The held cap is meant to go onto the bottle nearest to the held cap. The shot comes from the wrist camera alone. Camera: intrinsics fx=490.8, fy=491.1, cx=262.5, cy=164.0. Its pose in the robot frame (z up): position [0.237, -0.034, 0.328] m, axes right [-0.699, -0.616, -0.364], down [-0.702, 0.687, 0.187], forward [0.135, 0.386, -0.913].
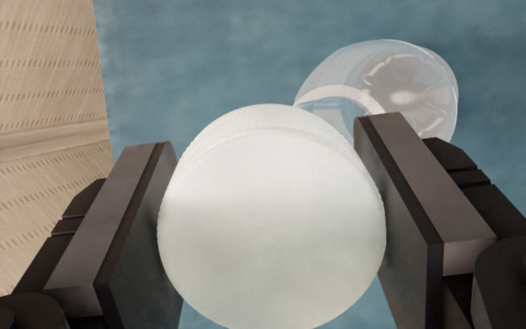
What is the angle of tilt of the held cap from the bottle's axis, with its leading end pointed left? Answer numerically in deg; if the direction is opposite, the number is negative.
22
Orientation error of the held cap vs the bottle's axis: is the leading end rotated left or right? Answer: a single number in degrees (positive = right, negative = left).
-22
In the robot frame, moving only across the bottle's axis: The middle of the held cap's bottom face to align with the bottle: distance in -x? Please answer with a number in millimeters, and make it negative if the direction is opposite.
-2
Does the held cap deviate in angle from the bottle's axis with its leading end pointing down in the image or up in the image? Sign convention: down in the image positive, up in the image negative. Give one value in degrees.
-7
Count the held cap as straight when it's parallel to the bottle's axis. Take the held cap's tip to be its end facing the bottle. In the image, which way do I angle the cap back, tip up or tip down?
Tip down
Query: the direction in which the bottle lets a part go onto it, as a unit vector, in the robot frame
[0.00, 0.00, -1.00]
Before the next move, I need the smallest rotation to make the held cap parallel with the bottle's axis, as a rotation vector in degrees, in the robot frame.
[-9, 21, 0]
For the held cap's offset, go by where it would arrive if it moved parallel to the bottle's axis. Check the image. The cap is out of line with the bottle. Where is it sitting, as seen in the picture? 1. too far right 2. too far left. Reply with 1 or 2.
1
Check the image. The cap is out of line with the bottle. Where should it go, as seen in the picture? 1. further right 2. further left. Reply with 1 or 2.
2
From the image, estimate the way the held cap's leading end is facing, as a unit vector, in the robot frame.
[0.36, 0.15, -0.92]
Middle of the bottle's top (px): (318, 154)
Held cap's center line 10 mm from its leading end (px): (270, 220)
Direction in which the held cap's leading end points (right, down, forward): [-0.01, -0.33, 0.95]
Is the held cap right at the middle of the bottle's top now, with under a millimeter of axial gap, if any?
No
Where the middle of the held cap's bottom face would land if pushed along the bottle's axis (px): (326, 154)
